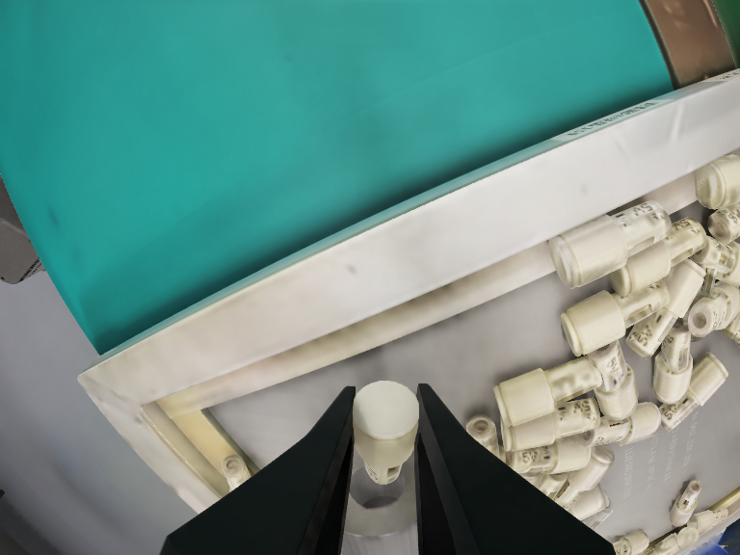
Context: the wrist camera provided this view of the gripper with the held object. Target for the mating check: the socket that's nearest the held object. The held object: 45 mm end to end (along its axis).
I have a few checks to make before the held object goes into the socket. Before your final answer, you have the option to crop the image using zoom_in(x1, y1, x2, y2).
zoom_in(280, 310, 500, 530)
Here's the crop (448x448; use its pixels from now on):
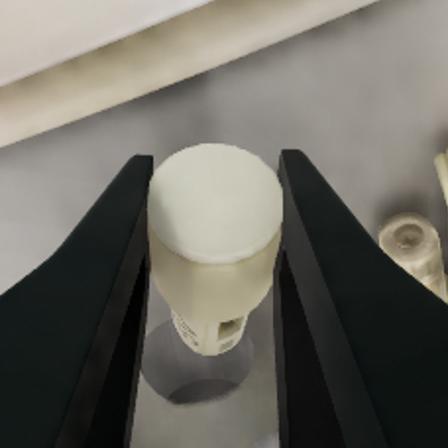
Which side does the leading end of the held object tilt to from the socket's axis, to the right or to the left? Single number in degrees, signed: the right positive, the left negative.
-5
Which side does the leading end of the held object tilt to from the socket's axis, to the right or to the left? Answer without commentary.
left
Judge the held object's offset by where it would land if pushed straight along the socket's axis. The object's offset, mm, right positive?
3.7 mm
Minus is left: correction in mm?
-3.7 mm
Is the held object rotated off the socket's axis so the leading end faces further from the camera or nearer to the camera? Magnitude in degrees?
19° further
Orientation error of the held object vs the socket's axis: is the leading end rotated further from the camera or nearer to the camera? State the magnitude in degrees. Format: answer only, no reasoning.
19° further
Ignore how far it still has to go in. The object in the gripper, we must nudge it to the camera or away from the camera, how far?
To the camera, 1.5 mm.
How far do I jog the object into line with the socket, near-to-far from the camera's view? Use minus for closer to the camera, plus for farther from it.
-1.5 mm
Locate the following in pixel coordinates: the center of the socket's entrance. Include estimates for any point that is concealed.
(193, 357)
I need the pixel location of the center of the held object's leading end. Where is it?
(206, 320)
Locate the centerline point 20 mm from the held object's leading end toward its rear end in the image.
(210, 274)
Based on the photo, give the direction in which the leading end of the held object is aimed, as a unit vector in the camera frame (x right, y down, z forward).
[0.00, 0.77, 0.63]
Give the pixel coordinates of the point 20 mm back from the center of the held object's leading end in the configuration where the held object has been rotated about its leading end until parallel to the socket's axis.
(192, 244)
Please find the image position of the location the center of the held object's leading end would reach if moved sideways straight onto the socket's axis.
(187, 330)
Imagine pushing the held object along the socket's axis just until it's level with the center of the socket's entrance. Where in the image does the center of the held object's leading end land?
(211, 347)
